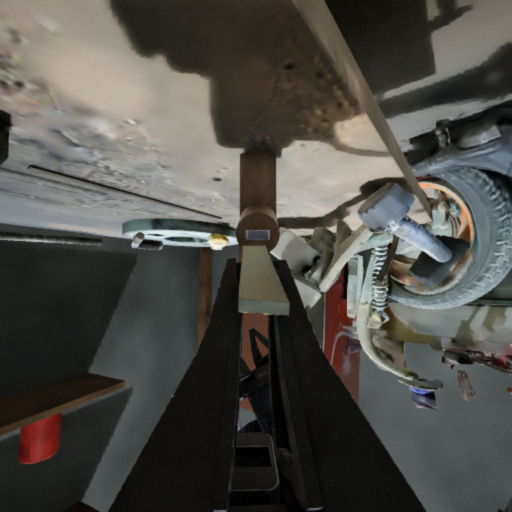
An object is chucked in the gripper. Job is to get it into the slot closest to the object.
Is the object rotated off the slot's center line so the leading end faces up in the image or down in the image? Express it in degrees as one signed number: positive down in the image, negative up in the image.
2
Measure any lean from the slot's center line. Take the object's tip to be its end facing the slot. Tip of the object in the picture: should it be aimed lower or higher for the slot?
higher
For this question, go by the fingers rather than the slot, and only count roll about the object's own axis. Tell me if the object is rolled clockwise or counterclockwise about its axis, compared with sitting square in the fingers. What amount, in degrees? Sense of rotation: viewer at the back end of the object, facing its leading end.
0 degrees
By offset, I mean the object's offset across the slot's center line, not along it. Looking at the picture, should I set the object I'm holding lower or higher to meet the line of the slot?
lower
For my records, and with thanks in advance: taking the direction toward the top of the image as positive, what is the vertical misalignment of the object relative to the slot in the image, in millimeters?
+3.2 mm
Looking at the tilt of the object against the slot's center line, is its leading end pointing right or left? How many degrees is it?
left, 3 degrees
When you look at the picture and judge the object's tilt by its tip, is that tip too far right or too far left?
The tip is too far left.
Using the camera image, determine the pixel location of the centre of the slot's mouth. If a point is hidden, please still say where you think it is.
[257, 234]
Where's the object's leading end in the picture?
[254, 249]
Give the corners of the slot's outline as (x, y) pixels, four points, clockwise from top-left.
[247, 230], [268, 230], [268, 238], [247, 238]
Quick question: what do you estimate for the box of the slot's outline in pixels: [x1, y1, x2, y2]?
[247, 230, 268, 238]
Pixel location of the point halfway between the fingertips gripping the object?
[256, 267]
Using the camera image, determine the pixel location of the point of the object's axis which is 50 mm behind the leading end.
[262, 304]
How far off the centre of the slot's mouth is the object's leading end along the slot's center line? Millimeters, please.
Unclear when looking along the axis: about 29 to 45 mm. A side view would help.
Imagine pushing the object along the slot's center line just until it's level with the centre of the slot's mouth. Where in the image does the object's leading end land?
[255, 228]
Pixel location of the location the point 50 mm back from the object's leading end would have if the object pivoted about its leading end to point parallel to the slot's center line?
[250, 311]
